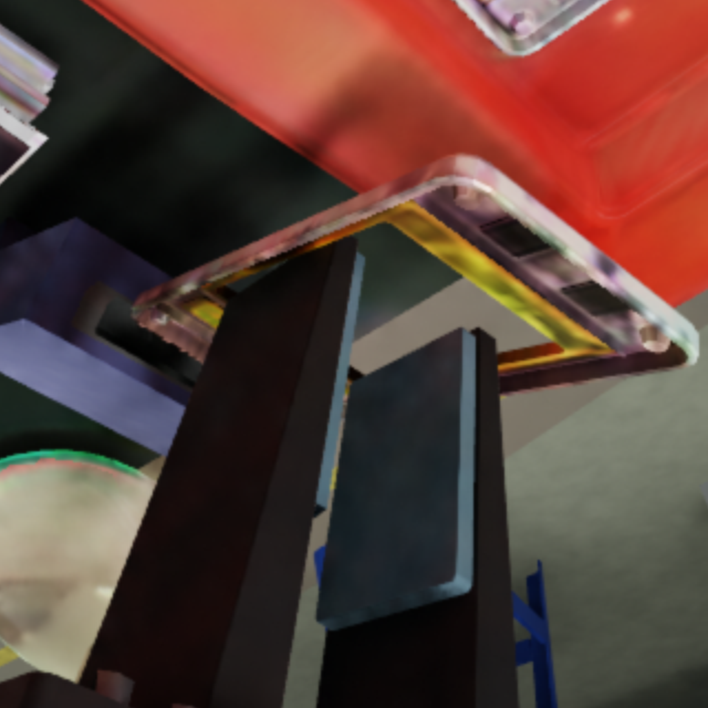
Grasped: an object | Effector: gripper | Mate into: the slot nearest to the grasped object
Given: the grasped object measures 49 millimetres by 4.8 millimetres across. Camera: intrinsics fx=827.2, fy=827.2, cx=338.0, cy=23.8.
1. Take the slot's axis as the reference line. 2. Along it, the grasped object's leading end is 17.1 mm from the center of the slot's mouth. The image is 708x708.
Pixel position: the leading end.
(222, 362)
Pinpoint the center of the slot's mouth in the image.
(197, 367)
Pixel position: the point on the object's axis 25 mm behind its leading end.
(290, 343)
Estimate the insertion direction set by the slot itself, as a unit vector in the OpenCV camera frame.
[-0.68, 0.35, 0.64]
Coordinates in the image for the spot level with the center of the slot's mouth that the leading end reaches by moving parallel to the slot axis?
(177, 369)
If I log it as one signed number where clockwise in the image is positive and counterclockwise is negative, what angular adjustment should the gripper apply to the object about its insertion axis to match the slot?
-3°
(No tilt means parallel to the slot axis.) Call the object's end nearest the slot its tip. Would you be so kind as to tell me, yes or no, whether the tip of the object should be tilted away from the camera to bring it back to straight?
No
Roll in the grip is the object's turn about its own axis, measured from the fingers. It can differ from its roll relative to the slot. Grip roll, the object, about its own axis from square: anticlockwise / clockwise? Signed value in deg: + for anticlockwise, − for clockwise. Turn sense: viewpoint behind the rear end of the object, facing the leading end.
0
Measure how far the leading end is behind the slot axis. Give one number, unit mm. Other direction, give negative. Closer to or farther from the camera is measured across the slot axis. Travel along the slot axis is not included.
-5.4
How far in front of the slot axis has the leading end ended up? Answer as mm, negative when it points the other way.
5.4
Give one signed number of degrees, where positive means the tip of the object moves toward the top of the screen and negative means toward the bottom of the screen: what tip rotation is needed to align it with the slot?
3
